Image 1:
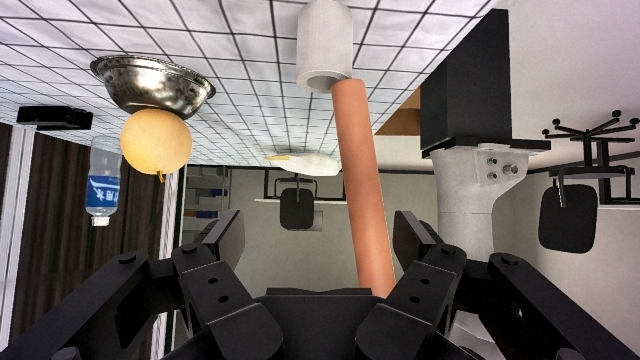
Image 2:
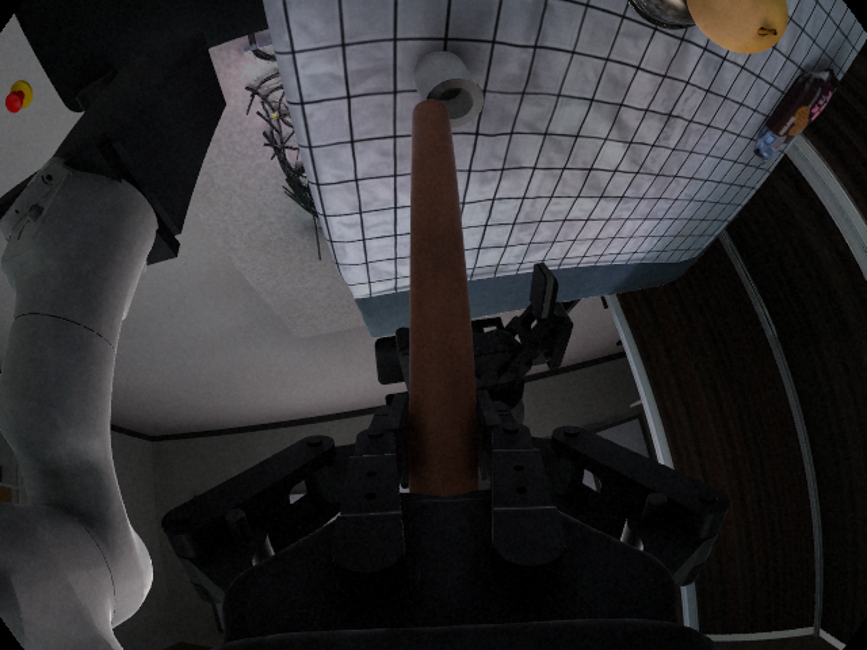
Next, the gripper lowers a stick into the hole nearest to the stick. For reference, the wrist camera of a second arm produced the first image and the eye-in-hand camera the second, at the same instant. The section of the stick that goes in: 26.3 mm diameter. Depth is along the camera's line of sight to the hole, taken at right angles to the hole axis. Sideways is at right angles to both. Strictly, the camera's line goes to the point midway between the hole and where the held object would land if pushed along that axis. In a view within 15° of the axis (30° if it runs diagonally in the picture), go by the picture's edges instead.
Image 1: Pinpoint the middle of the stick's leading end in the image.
[347, 84]
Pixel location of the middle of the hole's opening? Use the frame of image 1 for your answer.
[323, 83]
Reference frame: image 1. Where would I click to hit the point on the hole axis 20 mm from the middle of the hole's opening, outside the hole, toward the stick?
[323, 108]
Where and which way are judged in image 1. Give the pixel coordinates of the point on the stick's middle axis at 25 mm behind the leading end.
[352, 116]
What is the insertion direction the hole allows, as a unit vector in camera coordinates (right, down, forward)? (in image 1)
[0.03, -1.00, 0.09]
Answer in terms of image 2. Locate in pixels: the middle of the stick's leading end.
[430, 113]
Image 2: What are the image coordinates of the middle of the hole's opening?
[454, 103]
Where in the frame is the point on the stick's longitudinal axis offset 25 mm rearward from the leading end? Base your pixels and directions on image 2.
[431, 132]
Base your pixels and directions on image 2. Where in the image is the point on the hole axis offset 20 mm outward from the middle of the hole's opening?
[461, 117]
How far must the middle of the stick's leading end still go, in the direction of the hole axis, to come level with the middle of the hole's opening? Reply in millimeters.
3 mm
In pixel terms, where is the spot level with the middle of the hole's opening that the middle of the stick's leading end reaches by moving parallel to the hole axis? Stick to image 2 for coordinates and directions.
[429, 111]
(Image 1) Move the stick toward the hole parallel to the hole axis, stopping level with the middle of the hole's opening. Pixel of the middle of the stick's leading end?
[347, 81]
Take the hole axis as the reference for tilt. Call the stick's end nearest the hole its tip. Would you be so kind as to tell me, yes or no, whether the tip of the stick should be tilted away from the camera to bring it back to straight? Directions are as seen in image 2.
No
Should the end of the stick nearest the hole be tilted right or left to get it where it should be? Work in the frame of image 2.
left
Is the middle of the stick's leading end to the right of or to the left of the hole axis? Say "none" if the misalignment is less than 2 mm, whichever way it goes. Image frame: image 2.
Left
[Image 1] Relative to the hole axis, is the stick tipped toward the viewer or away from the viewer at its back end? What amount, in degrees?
1° away
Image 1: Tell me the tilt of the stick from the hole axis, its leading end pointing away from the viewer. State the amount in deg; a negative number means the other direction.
-1
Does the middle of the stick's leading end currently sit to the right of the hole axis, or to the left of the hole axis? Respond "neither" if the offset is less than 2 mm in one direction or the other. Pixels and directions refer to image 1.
Right
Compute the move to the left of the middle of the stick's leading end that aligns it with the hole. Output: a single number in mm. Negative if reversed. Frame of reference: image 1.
+18
